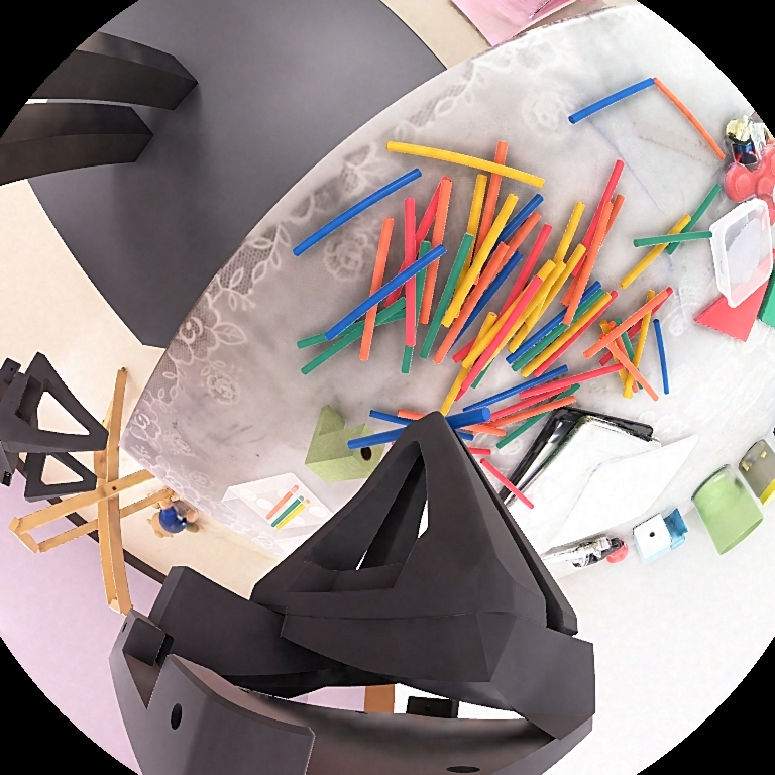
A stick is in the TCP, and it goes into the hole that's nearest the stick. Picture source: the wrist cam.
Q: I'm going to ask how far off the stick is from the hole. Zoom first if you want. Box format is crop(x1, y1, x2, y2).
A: crop(290, 400, 400, 510)
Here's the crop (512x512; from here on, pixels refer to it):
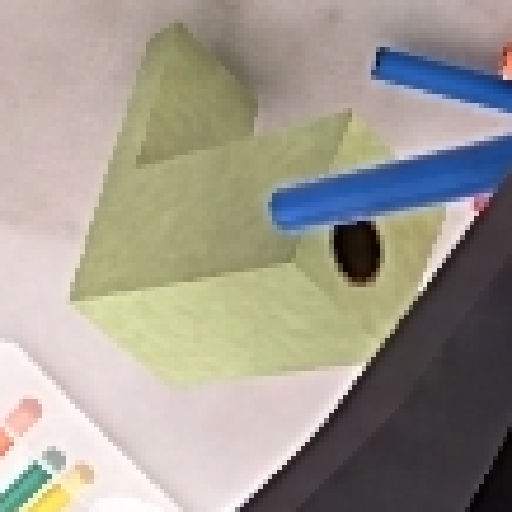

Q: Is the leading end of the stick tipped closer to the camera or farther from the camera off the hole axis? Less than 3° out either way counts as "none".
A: Farther

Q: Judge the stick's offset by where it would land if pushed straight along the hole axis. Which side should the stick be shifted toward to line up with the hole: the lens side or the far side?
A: the far side

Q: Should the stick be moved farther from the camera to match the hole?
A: Yes

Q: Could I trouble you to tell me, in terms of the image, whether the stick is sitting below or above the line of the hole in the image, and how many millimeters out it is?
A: Above, 5.3 mm

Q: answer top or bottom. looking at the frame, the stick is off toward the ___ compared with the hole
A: top

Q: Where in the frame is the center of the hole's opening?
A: (357, 247)

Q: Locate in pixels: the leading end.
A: (286, 209)

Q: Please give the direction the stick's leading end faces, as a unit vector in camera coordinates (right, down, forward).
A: [-0.64, 0.26, 0.72]

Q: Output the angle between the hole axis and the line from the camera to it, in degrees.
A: 49°

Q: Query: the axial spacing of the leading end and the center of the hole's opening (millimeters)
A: 0.5 mm

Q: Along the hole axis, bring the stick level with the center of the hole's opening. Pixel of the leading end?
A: (283, 210)

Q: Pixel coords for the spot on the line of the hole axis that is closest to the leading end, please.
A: (360, 246)
